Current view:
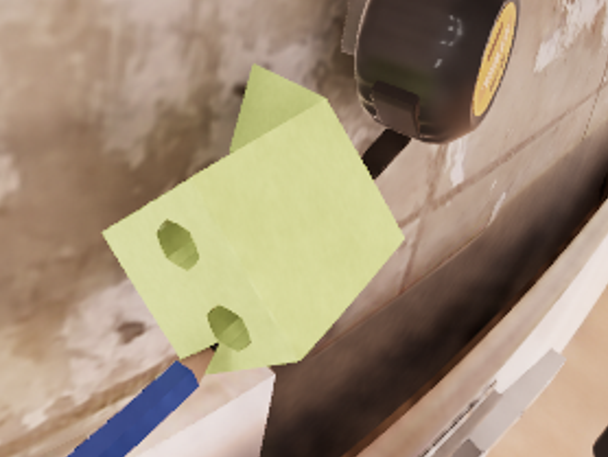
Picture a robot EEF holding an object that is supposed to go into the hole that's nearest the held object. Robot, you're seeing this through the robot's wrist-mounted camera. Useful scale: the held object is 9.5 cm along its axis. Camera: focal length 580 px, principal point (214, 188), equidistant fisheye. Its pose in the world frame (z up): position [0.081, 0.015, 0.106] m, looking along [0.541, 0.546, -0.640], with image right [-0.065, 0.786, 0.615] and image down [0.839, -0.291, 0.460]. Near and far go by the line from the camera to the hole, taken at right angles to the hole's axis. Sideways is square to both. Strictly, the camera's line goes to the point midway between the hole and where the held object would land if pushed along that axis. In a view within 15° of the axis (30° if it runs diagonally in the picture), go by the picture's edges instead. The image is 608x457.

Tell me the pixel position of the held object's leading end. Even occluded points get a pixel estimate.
(219, 342)

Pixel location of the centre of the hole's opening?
(228, 328)

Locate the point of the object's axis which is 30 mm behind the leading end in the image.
(113, 440)

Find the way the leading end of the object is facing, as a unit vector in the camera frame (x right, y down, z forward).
[0.60, -0.41, 0.68]

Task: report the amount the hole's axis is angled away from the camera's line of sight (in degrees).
55°

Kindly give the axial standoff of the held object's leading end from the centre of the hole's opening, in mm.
2.0 mm

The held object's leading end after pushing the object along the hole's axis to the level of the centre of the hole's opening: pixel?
(225, 337)

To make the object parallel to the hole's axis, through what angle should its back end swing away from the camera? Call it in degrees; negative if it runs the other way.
0

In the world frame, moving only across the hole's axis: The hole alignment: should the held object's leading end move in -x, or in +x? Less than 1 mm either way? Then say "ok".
-x

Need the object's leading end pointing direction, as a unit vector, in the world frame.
[-0.01, 0.97, -0.26]

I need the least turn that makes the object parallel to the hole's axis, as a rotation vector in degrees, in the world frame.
[1, 0, -1]

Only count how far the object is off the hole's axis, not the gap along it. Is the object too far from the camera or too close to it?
Too far from the camera, by 2.7 mm.

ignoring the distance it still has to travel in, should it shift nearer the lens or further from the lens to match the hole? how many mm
nearer the lens, 2.7 mm

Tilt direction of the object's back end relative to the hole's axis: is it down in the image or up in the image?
down

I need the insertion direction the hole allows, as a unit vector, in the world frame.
[0.00, 0.97, -0.23]

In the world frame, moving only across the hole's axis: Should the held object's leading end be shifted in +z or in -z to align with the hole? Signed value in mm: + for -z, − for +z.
-0.4

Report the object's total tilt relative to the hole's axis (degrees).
2°
